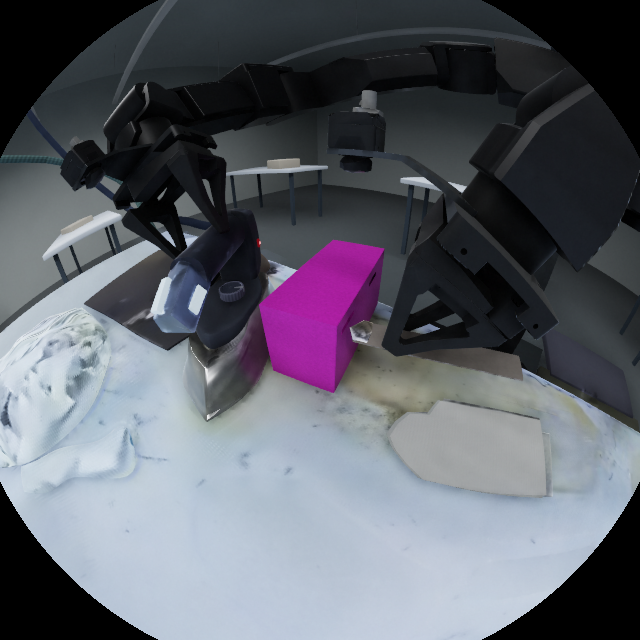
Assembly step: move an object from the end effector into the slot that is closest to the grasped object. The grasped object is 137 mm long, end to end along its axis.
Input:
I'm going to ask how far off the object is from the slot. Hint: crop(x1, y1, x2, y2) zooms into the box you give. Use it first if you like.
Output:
crop(300, 280, 450, 430)
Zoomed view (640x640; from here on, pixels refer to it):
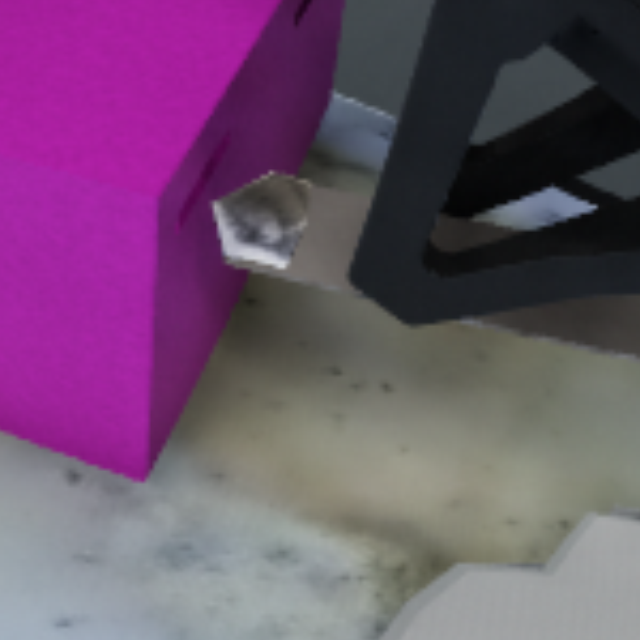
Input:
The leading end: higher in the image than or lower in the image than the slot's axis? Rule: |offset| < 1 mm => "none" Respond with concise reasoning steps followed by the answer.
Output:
Leading end at (211, 207), slot at (204, 177)
Gap along the axis ≈ 1.9 mm
Pushed straight in, it lands at (201, 204)
Its miss has a component of 26.4 px toward the bottom of the picture
Scale that way ≈ 5.62 px/mm
Offset = 26.4 / 5.62 = 4.7 mm
So: lower
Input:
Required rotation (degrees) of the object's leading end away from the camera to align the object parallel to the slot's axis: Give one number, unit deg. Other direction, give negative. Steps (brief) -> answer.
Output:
If it were straight, the object would be seen about 77° from end-on
It's seen about 75° from end-on
Its back end leans 77 - 75 = 2° nearer to the camera, so its leading end points further from the camera
So: -2
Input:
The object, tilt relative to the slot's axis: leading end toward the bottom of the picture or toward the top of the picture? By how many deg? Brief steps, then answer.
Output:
Leading end at (211, 207)
50 mm back along its center line: (486, 270)
If it were straight, that would be at (483, 282)
The difference has a component of 12.5 px toward the top of the picture
At about 5.88 px/mm, that's 12.5 / 5.88 = 2.1 mm
Its back end leans asin(2.1 / 50) = 2° that way, so its leading end points toward the bottom of the picture
So: down, 2°
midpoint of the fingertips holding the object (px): (397, 247)
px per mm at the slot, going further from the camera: 1.3
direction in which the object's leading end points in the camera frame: [-0.90, -0.21, 0.38]
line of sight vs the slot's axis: 77°
